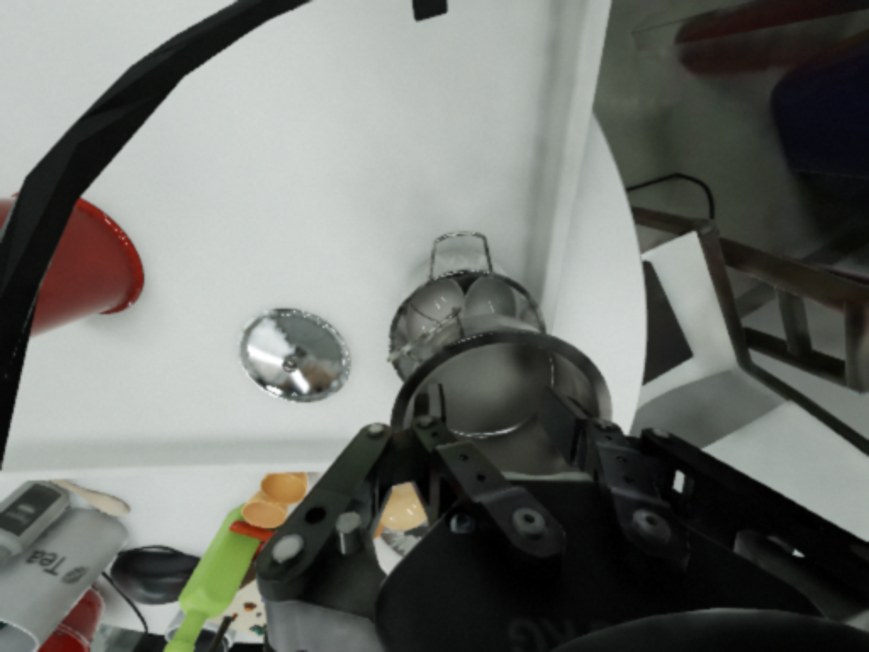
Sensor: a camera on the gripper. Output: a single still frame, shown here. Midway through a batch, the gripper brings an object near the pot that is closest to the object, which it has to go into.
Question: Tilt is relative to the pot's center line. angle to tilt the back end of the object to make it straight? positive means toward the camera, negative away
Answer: -4°
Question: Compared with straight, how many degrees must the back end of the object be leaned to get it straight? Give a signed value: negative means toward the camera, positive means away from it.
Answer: +4°
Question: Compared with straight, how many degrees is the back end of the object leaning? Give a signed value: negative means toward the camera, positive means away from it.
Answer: -4°
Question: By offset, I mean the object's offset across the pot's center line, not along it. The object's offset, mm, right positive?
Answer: 4.6 mm
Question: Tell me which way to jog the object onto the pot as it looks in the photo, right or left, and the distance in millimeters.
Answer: Left, 4.6 millimeters
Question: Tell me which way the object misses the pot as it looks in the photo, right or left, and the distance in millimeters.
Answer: Right, 4.6 millimeters
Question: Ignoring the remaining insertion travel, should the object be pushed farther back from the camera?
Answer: No.
